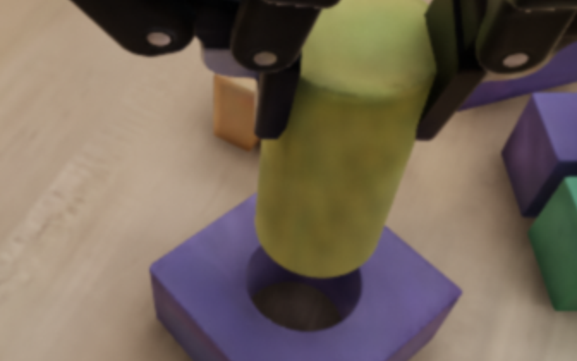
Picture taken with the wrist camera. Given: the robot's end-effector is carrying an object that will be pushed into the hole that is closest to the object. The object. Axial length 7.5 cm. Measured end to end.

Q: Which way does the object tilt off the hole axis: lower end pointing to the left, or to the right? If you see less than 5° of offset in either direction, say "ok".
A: ok
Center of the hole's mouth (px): x=303, y=278
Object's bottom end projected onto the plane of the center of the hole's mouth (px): x=306, y=268

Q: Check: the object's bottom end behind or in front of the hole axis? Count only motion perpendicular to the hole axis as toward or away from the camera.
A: Behind

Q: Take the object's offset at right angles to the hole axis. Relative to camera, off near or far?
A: Far
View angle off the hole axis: 31°
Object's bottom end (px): x=316, y=224

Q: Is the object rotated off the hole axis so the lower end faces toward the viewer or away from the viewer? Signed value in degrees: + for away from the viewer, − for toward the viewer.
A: 1
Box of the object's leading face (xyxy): [254, 174, 379, 278]
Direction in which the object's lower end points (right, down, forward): [0.01, 0.57, 0.82]
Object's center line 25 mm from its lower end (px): x=327, y=174
